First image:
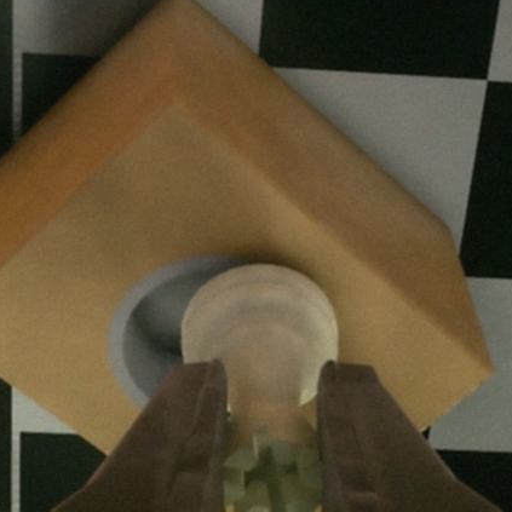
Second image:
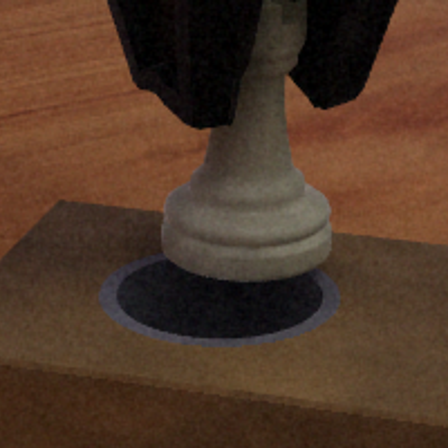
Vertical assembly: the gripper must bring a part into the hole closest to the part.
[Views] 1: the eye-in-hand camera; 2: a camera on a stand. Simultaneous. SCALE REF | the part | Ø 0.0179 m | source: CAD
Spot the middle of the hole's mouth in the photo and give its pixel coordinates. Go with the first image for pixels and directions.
(213, 346)

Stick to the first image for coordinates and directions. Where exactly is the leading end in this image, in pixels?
(258, 328)

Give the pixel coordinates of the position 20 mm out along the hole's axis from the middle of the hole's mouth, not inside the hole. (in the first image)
(214, 455)

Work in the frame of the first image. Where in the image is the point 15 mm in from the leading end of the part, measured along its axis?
(265, 408)

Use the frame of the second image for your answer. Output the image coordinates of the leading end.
(246, 249)

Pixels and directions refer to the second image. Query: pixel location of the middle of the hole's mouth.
(219, 294)

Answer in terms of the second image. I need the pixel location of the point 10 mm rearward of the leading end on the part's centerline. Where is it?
(248, 158)

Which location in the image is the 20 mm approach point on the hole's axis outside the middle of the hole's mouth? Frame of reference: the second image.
(221, 107)

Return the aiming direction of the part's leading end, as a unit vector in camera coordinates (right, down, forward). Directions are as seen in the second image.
[-0.02, 0.87, 0.49]

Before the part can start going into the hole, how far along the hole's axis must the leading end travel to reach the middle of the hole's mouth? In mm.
2.5 mm

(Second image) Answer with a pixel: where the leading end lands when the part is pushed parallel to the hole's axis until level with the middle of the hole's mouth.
(245, 270)

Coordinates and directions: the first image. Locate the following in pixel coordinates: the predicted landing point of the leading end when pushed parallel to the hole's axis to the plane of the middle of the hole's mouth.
(258, 316)

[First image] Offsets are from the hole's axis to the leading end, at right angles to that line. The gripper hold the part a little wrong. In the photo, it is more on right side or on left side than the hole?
Right side

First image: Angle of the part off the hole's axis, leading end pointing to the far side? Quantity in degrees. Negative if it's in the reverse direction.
0

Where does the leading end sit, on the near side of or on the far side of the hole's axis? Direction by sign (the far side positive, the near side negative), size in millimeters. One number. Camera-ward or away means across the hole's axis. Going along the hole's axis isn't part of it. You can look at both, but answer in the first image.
-3.9

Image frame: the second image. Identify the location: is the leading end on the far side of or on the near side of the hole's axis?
Far side

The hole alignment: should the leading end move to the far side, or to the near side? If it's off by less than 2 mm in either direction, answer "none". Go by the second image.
Near side
